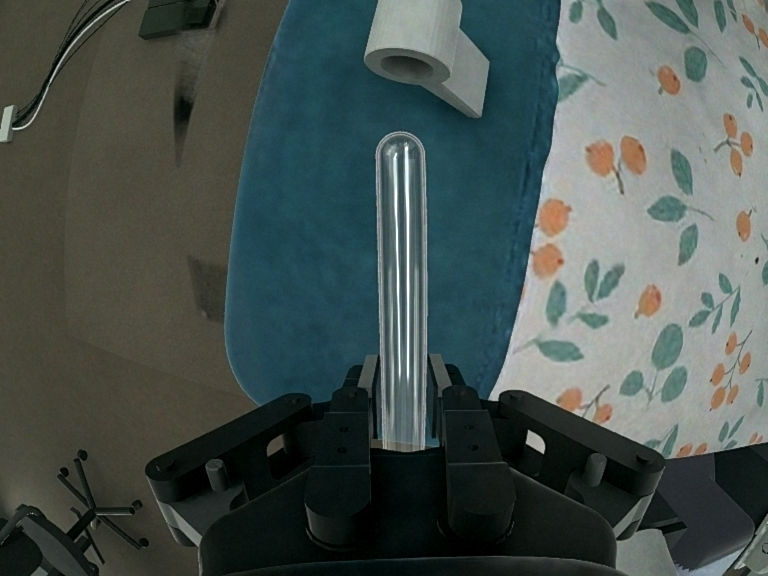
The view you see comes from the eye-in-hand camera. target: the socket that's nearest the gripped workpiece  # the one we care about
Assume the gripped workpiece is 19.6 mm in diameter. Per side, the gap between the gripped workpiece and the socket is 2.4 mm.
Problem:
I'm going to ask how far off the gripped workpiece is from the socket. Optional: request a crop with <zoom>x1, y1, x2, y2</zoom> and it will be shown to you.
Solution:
<zoom>240, 0, 570, 330</zoom>
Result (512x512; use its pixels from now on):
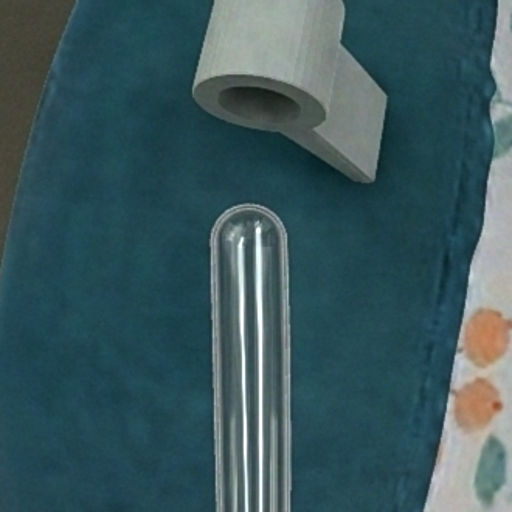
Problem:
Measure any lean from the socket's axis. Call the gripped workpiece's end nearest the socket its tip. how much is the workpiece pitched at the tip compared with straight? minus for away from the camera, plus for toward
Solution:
-2.0°
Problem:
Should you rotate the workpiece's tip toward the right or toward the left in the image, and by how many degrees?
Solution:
Toward the right, 12.0°
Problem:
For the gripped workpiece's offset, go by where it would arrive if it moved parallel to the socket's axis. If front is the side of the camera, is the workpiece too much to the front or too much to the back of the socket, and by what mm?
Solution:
Too much to the front, 8 mm.
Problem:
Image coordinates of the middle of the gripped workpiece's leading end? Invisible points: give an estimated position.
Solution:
[247, 205]
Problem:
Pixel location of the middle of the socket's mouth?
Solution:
[259, 105]
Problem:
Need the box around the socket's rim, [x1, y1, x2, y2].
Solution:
[216, 86, 301, 123]
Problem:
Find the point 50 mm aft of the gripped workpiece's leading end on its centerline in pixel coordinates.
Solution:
[252, 395]
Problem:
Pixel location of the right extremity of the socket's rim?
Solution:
[301, 114]
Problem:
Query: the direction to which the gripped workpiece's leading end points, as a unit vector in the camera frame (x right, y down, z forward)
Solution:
[-0.02, -0.99, -0.17]
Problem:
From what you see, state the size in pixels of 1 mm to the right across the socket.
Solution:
3.6
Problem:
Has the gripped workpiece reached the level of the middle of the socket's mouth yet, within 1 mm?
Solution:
no
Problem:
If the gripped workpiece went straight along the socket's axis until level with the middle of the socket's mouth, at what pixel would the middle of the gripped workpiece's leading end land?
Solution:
[269, 96]
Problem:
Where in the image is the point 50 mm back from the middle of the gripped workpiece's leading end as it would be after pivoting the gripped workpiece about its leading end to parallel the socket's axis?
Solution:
[211, 391]
